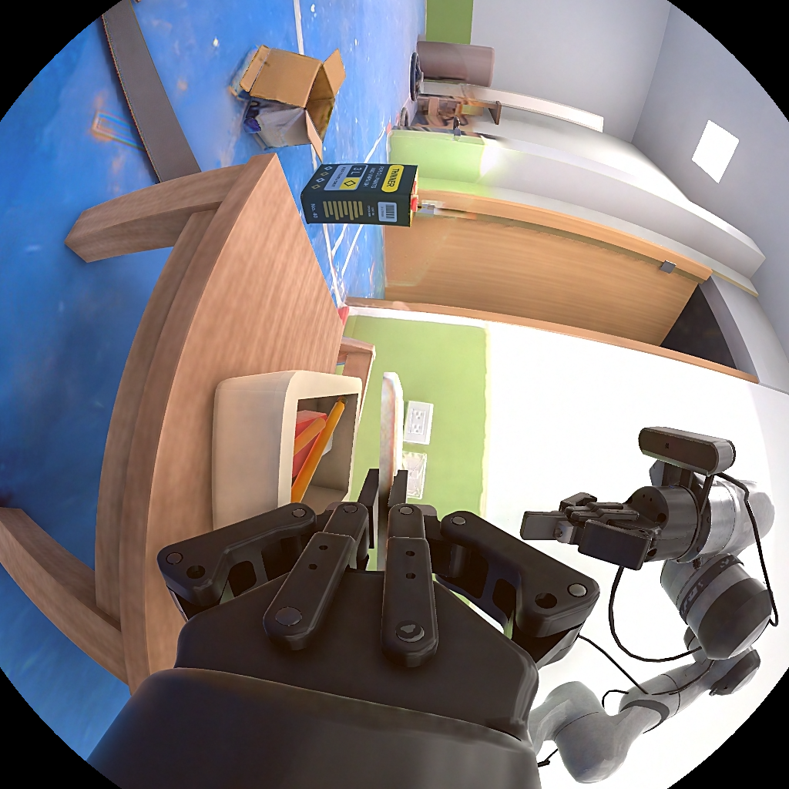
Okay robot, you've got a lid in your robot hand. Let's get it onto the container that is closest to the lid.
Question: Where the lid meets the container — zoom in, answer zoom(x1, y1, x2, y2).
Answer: zoom(70, 260, 530, 720)
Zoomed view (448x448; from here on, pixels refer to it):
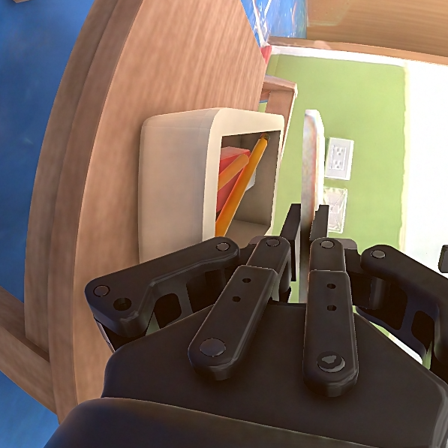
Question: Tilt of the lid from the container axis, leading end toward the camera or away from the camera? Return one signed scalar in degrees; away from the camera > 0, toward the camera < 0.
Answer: -1
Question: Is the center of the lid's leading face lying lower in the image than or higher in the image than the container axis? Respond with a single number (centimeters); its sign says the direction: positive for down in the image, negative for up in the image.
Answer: -0.10
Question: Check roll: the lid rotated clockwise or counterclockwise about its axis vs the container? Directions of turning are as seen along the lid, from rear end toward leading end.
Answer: clockwise
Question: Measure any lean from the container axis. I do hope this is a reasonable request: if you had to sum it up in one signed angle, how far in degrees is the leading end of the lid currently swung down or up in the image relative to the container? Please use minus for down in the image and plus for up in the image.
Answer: -6°
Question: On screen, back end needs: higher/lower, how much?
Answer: Lower, 6°
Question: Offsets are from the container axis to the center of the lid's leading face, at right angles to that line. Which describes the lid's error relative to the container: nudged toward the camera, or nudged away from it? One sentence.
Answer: It's nudged away from the camera.
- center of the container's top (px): [254, 197]
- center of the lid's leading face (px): [310, 204]
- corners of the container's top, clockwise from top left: [211, 104], [285, 115], [272, 234], [203, 342]
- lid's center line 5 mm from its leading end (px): [317, 204]
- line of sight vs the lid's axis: 87°
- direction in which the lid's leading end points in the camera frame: [-1.00, -0.03, 0.04]
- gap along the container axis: 3.69 cm
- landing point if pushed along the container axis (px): [260, 196]
